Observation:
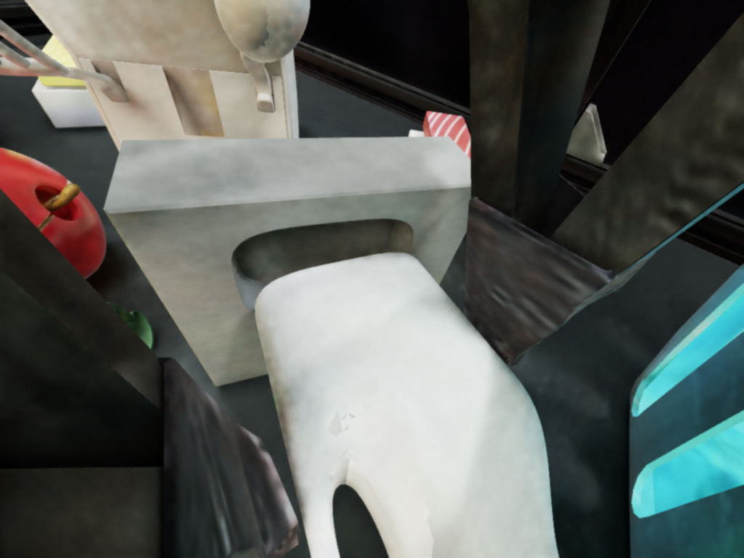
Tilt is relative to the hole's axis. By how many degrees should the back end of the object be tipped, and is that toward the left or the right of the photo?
7°, toward the left.
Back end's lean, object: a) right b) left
a
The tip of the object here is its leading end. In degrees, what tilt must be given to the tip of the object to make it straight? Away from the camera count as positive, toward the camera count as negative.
-7°
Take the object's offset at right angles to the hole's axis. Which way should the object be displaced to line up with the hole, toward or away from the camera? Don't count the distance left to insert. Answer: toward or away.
toward
